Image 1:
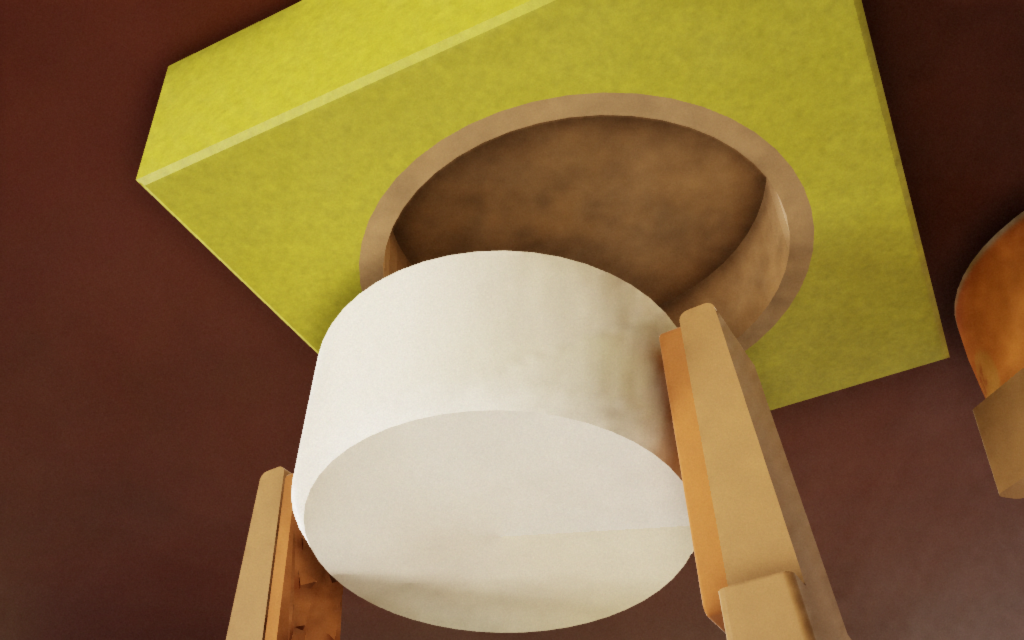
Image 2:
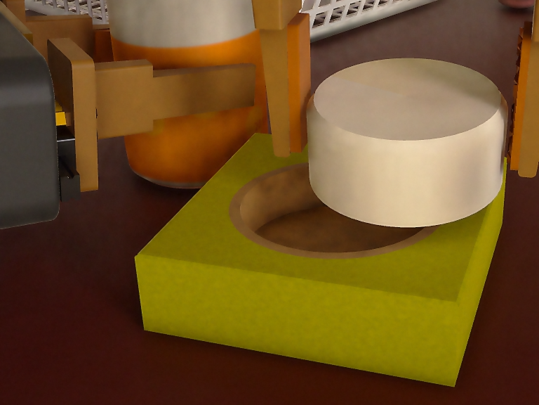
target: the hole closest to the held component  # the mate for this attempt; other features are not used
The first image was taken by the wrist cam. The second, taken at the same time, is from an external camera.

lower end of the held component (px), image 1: [504, 391]
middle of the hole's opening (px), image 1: [586, 276]
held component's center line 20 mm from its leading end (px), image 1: [501, 514]
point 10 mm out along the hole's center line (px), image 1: [593, 335]
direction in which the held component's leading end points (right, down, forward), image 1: [0.01, -0.71, 0.71]
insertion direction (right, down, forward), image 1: [-0.05, -0.76, 0.65]
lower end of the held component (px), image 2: [404, 173]
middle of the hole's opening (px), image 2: [336, 204]
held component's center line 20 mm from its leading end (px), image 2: [405, 107]
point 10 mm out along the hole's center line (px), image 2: [336, 170]
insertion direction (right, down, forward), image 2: [0.05, 0.89, 0.45]
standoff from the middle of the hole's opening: 7.0 mm
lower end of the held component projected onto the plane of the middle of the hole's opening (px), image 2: [403, 197]
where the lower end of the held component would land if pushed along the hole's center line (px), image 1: [502, 351]

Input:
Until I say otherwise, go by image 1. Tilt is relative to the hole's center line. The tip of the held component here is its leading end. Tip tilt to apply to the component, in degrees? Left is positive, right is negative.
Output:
+3°

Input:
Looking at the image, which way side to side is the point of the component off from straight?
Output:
Right

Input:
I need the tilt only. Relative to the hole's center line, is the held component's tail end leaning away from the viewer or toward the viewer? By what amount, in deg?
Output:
toward, 5°

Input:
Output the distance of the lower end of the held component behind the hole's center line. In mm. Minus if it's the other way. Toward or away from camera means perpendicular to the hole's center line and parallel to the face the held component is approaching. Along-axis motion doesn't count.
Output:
14.1

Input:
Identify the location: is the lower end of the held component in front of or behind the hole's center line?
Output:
behind

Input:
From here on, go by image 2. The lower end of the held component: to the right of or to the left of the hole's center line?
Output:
right
